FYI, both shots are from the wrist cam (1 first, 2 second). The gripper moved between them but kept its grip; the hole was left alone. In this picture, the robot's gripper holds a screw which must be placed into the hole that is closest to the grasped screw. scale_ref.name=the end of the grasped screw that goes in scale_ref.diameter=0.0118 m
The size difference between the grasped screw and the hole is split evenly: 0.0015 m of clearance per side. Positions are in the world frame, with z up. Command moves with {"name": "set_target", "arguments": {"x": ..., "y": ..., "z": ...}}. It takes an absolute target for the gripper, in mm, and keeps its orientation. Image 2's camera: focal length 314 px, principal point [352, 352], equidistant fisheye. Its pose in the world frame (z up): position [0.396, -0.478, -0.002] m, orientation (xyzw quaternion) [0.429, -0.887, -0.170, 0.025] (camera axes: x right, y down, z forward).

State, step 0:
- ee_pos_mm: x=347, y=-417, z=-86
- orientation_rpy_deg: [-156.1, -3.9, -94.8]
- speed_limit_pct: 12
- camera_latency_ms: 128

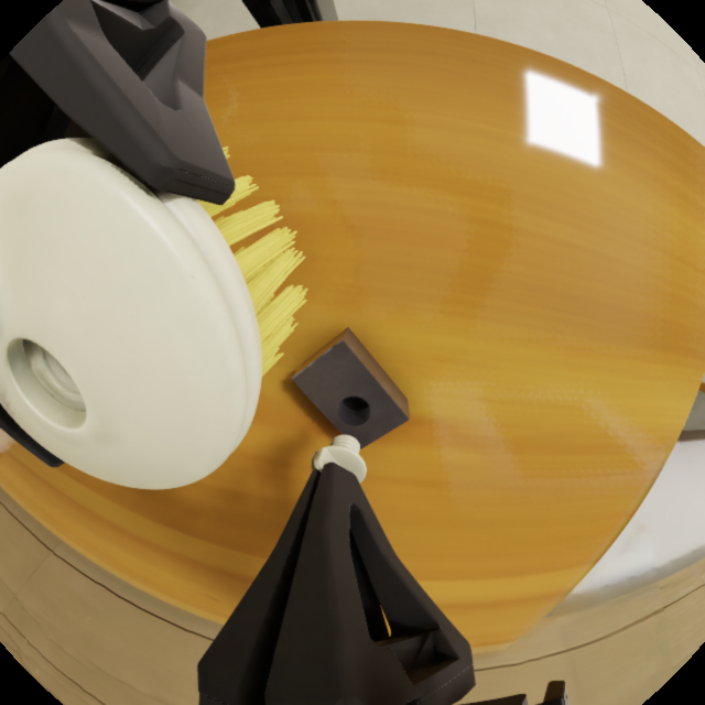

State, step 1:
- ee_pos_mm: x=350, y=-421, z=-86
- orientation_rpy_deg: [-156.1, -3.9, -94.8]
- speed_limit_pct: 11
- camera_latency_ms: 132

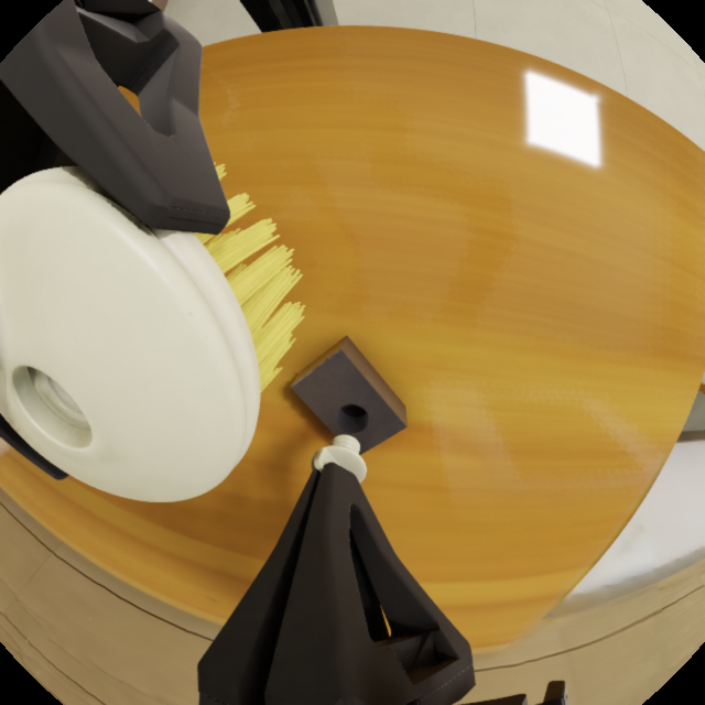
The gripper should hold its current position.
{"name": "set_target", "arguments": {"x": 350, "y": -421, "z": -86}}
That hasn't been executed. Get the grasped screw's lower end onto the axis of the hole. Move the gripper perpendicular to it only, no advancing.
{"name": "set_target", "arguments": {"x": 351, "y": -423, "z": -86}}
